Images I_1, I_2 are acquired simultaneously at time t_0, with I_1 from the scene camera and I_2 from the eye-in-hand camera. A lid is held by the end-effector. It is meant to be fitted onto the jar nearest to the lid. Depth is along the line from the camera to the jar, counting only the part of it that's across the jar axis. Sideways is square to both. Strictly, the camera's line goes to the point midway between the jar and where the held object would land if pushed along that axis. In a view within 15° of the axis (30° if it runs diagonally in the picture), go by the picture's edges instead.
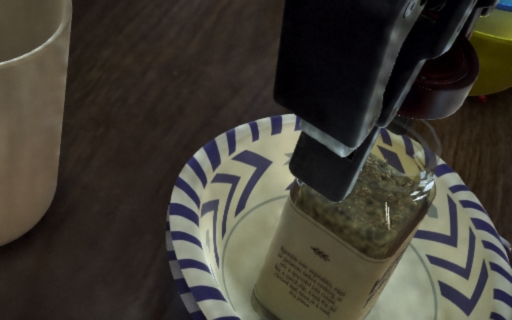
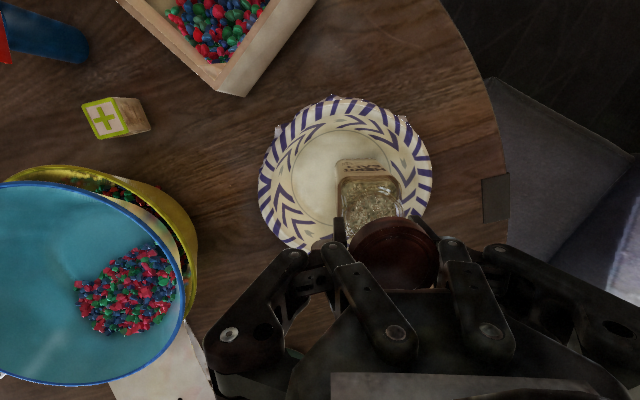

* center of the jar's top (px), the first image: (390, 135)
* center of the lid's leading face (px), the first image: (400, 73)
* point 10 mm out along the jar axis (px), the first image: (400, 114)
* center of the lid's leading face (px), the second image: (388, 254)
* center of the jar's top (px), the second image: (375, 224)
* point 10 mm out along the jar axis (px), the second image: (379, 231)
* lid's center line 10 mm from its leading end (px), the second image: (393, 265)
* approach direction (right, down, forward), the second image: [0.02, -0.33, 0.95]
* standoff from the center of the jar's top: 25.4 mm
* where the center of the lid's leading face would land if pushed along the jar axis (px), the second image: (378, 232)
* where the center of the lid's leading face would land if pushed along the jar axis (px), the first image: (374, 129)

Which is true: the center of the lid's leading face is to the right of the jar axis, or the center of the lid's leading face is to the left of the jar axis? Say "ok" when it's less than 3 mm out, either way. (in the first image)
left

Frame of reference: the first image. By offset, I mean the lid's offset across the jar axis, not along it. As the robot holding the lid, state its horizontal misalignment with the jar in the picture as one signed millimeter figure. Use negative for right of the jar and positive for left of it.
+5.9 mm
